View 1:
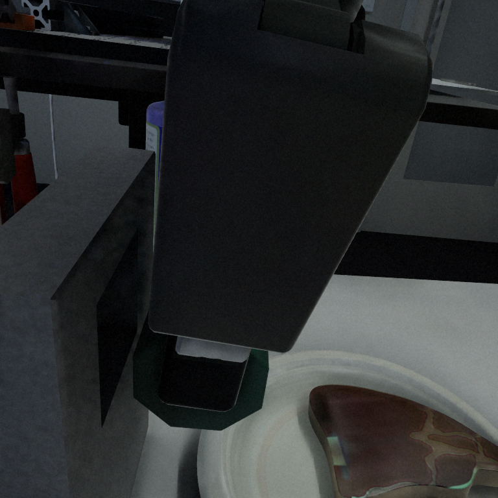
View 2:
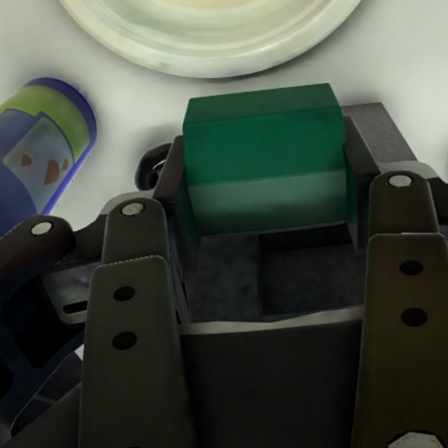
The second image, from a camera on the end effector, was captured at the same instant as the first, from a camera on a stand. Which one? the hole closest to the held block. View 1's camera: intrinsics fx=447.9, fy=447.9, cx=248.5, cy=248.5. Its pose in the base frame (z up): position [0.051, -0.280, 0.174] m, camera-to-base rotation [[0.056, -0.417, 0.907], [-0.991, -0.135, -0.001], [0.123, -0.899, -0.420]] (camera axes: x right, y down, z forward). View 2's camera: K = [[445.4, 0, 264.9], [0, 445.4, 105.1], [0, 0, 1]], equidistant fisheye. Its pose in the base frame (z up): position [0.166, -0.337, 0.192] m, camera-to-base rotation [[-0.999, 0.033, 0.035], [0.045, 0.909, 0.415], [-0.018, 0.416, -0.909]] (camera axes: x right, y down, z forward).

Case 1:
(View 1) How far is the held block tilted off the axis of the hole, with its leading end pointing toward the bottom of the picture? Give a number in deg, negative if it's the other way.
0.5

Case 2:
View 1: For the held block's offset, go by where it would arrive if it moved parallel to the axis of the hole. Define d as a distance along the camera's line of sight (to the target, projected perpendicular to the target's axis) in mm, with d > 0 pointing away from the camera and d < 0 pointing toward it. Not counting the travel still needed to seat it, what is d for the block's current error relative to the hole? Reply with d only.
21

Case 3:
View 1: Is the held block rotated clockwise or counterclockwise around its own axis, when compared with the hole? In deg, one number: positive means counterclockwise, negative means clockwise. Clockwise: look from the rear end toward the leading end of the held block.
0.9
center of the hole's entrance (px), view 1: (121, 320)
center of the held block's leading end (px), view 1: (146, 333)
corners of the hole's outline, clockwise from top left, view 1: (138, 226), (137, 330), (101, 429), (96, 305)
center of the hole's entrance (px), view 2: (328, 255)
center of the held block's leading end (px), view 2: (273, 215)
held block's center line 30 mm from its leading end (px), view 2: (263, 129)
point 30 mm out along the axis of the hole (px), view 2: (325, 167)
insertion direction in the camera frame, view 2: [0.10, 0.91, 0.41]
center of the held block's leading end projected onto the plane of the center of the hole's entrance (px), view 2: (274, 226)
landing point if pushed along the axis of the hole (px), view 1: (133, 332)
